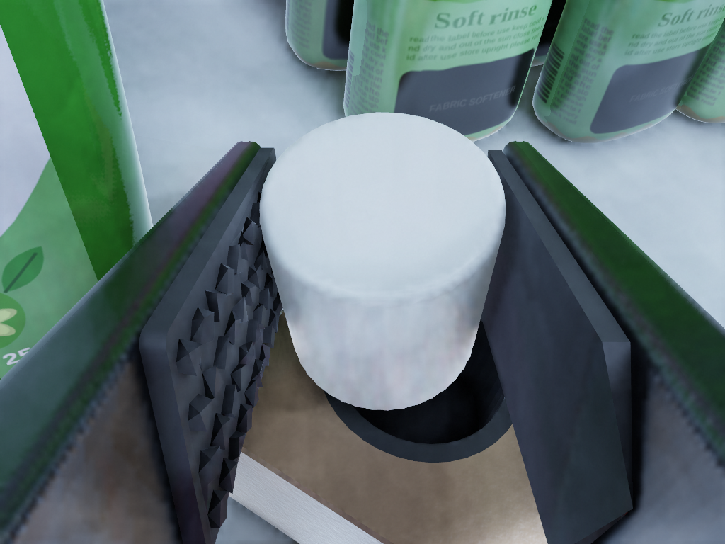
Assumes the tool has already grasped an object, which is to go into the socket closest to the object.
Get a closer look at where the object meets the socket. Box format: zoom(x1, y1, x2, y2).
zoom(180, 100, 600, 520)
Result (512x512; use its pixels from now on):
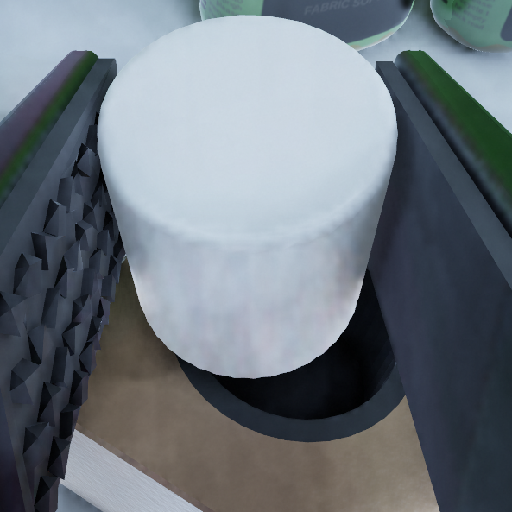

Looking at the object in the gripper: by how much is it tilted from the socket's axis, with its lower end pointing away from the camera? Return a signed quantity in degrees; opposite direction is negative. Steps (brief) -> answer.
If it were straight, the object would be seen about 36° from end-on
It's seen about 28° from end-on
Its upper end leans 36 - 28 = 8° toward the camera, so its lower end points away from the camera
=> +8

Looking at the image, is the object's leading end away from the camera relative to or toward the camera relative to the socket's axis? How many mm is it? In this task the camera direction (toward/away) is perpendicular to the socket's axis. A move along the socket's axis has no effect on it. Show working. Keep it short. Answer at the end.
Lower end at (247, 274), socket at (294, 317)
Gap along the axis ≈ 11.1 mm
Pushed straight in, it lands at (238, 315)
Its miss has a component of 14.6 px toward the camera
Scale that way ≈ 5.59 px/mm
Offset = 14.6 / 5.59 = 2.6 mm
=> toward, 2.6 mm

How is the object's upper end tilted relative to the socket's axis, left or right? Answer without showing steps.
left

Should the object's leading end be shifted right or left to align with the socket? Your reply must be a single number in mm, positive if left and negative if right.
-8.3

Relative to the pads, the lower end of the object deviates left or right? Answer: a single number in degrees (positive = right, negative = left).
+1

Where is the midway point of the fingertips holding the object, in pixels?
(245, 150)

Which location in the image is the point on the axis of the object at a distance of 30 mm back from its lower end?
(246, 138)

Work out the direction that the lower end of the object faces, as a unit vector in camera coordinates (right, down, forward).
[0.04, 0.55, 0.84]

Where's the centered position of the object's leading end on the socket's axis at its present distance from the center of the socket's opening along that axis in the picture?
(309, 276)
